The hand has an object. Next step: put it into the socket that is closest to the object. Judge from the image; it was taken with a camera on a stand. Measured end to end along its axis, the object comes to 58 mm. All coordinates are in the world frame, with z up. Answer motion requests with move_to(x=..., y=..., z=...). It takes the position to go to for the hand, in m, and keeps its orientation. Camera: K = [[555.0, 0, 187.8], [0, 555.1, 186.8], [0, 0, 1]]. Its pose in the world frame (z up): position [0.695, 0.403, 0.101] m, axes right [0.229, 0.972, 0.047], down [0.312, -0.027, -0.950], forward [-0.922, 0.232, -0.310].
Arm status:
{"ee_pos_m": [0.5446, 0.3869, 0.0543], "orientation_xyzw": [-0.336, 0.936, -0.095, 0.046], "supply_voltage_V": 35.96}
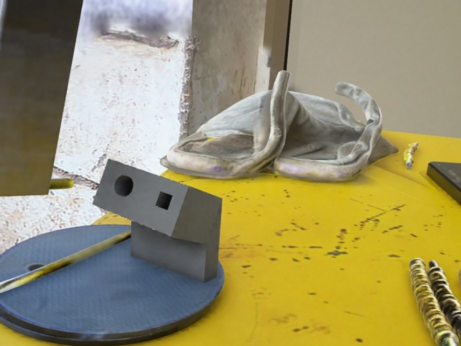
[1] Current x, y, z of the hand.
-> [0.5446, 0.3869, 0.0543]

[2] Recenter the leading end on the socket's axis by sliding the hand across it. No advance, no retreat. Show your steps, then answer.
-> Now at [0.5446, 0.3869, 0.0543]
Move by [0.0021, 0.0042, 0.0036]
x: 0.5446 + 0.0021 = 0.5467
y: 0.3869 + 0.0042 = 0.3911
z: 0.0543 + 0.0036 = 0.0579
Final answer: move_to(x=0.5467, y=0.3911, z=0.0579)

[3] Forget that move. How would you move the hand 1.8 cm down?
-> move_to(x=0.5446, y=0.3869, z=0.0363)
